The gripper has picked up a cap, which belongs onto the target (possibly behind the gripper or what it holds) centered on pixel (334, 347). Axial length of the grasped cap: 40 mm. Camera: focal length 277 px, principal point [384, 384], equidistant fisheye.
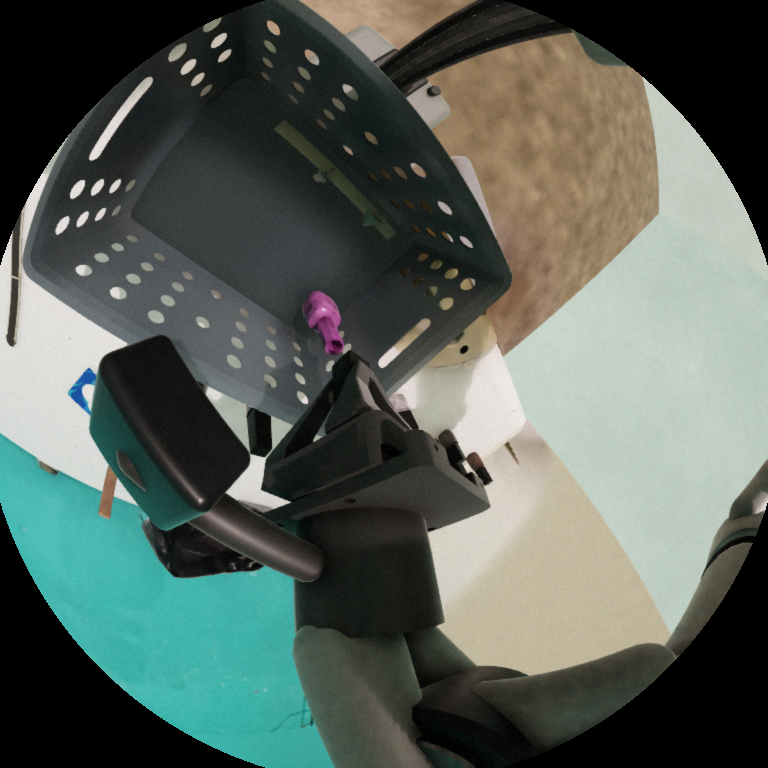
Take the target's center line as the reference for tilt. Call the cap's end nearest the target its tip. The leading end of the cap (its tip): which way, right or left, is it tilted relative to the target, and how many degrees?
Right, 13°
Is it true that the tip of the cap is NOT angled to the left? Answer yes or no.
yes
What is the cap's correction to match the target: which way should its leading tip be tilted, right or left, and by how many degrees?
Left, 13 degrees
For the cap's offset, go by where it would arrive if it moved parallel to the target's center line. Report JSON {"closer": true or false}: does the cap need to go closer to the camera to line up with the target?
{"closer": true}
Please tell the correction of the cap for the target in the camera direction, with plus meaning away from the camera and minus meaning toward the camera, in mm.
-6 mm
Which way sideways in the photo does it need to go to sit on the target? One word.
left
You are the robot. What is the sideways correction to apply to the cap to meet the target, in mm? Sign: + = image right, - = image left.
-6 mm
